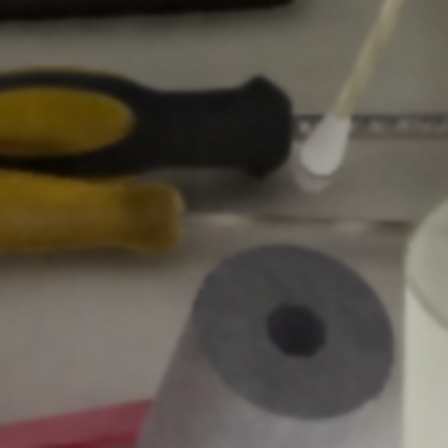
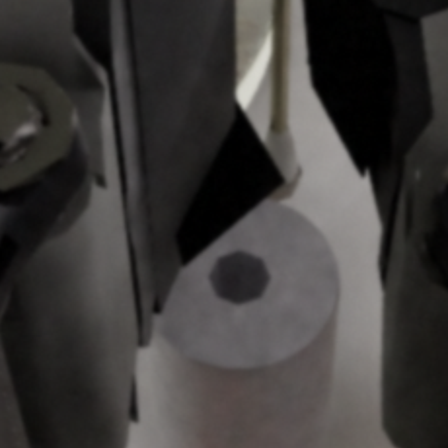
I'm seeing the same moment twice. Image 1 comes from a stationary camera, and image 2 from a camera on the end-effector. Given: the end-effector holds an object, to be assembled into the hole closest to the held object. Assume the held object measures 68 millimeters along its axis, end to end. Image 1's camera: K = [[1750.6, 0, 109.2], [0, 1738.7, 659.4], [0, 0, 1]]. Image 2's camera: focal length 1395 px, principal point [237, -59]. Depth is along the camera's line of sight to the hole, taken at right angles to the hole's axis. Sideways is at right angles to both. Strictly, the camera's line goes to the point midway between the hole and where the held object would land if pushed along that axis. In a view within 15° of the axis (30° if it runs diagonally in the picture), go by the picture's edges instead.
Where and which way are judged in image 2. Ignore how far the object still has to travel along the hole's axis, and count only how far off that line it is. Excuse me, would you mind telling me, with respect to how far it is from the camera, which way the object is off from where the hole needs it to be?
Too near the camera
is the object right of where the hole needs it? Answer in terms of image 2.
yes
